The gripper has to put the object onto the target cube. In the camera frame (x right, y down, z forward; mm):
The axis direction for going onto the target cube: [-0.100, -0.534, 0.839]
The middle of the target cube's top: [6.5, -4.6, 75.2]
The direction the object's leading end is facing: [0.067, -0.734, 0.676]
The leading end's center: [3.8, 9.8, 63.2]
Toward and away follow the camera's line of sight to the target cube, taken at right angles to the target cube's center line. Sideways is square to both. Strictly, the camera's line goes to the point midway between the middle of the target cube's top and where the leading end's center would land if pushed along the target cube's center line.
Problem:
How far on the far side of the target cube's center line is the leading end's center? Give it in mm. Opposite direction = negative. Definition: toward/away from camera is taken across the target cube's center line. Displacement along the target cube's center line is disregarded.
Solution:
4.3
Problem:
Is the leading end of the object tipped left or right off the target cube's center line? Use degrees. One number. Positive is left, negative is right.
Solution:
-13
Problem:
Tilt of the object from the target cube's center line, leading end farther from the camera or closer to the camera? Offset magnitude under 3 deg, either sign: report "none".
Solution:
Closer
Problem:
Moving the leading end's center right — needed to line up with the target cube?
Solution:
Yes
